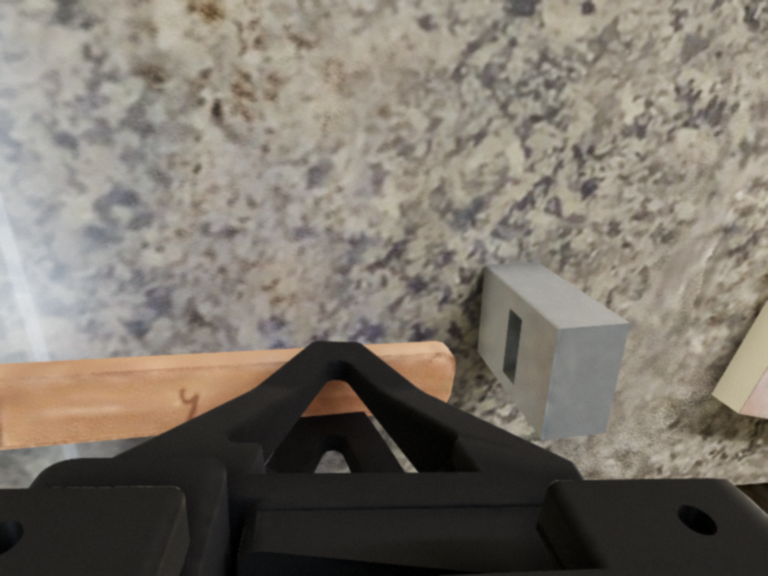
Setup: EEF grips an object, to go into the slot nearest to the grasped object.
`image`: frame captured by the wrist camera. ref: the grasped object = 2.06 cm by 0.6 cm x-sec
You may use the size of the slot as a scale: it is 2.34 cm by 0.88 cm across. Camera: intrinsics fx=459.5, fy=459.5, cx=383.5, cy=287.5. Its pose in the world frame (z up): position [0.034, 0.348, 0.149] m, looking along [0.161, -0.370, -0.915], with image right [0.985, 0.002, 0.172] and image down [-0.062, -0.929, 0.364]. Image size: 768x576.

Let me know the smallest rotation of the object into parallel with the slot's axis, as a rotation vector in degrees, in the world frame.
[0, -5, 4]

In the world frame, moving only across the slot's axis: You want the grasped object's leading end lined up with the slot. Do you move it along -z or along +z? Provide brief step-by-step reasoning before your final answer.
Move toward the bottom of the picture ≈ -6.7 mm, along [0.00, -0.85, 0.53]
Move to the far side ≈ 3.1 mm, along [0.00, -0.53, -0.85]
z: -6.7 × 0.53 + 3.1 × -0.85 = -6.2 mm
So: -z

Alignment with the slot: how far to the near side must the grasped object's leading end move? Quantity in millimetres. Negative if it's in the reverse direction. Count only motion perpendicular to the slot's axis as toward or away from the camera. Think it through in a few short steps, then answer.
Leading end at [449, 374], slot at [511, 346]
Gap along the axis ≈ 22.5 mm
Pushed straight in, it lands at [518, 367]
Its miss has a component of 4.2 px to the near side
Scale that way ≈ 1.35 px/mm
Offset = 4.2 / 1.35 = 3.1 mm
So: -3.1

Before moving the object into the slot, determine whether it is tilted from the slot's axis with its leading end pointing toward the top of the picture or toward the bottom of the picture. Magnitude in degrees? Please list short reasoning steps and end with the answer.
Leading end at [449, 374]
50 mm back along its center line: [281, 386]
If it were straight, that would be at [281, 390]
The difference has a component of 4.2 px toward the top of the picture
At about 3.63 px/mm, that's 4.2 / 3.63 = 1.2 mm
Its back end leans asin(1.2 / 50) = 1° that way, so its leading end points toward the bottom of the picture
So: 1° down

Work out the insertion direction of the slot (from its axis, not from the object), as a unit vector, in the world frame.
[1.00, 0.00, 0.00]

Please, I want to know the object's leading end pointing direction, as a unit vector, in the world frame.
[0.99, -0.08, -0.08]

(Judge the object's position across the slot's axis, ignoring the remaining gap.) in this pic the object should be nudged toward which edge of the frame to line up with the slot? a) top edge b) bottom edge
a

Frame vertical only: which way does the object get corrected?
Toward the top

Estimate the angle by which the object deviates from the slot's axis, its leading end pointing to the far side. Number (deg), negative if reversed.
6

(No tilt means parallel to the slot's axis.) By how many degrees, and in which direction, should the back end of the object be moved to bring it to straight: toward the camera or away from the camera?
6°, away from the camera

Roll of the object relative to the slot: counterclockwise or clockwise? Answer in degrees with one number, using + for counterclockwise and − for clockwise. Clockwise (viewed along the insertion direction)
-3

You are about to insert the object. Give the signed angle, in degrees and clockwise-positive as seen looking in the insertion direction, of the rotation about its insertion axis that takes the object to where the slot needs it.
-3°
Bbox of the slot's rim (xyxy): [502, 308, 522, 385]
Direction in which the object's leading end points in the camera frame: [0.96, -0.02, 0.26]
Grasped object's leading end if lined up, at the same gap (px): [444, 352]
